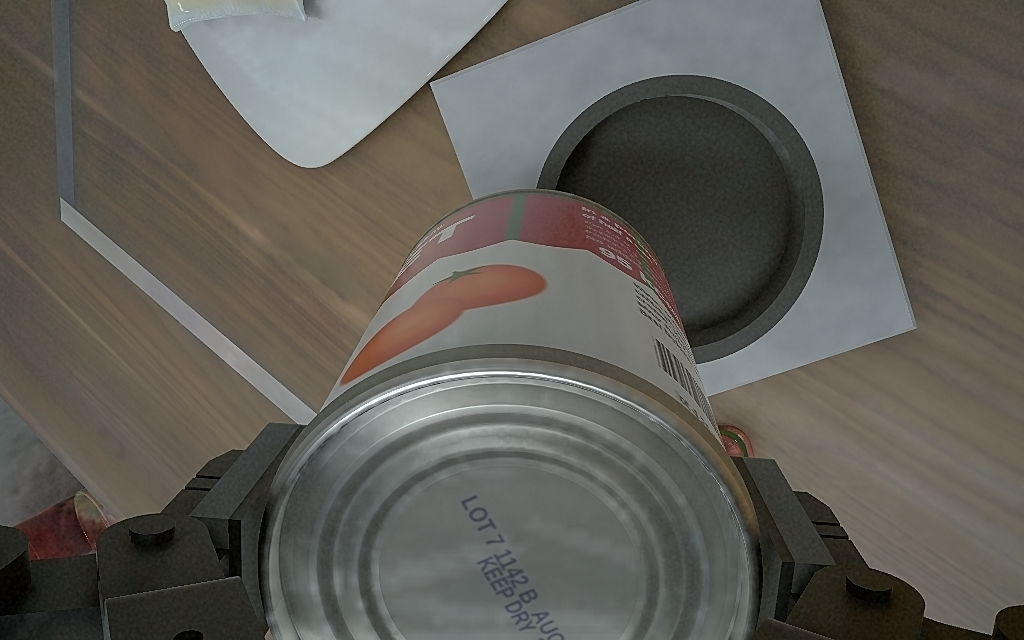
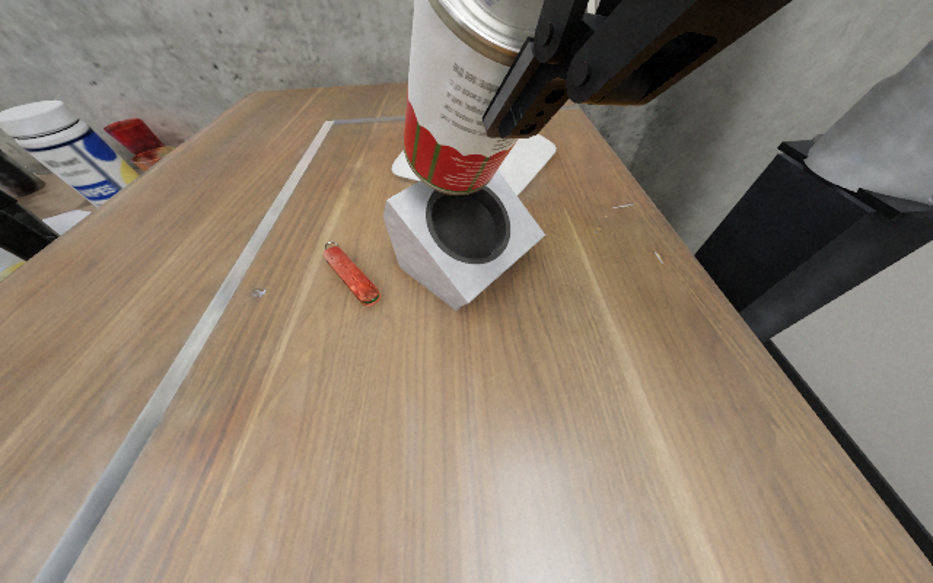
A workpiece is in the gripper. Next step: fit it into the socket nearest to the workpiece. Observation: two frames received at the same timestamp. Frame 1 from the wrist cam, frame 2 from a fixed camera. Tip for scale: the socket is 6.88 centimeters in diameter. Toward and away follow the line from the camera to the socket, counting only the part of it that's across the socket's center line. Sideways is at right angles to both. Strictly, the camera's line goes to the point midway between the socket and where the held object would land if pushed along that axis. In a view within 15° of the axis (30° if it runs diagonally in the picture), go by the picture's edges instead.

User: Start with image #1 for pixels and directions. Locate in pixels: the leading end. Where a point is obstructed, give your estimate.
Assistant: (531, 329)

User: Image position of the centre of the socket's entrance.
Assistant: (676, 224)

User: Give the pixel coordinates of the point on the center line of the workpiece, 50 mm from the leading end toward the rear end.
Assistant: (522, 424)

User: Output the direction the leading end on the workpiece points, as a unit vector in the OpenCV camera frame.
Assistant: [0.05, -0.34, 0.94]

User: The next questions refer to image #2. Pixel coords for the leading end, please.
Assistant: (452, 150)

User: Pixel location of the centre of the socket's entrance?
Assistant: (470, 220)

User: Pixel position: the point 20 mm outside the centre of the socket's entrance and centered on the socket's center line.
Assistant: (480, 209)

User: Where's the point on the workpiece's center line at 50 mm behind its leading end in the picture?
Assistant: (473, 91)

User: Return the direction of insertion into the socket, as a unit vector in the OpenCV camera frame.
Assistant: [-0.38, 0.19, 0.91]

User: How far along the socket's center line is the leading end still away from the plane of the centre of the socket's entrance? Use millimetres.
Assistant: 43 mm

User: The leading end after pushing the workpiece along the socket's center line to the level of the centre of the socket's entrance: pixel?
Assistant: (434, 183)

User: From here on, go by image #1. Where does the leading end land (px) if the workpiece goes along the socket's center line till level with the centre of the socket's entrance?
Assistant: (540, 296)

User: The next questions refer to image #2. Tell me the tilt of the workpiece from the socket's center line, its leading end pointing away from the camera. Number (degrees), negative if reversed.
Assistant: 7

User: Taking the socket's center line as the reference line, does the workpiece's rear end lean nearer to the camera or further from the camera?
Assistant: nearer

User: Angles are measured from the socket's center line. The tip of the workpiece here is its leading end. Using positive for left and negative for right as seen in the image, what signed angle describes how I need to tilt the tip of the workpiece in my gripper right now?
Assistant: 4°

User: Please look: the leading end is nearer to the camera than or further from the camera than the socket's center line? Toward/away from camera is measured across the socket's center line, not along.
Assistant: further

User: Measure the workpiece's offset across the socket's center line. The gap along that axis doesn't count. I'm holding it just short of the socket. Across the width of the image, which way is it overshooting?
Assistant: To the left.

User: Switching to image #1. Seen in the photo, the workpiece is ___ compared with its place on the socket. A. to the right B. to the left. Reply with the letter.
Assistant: B
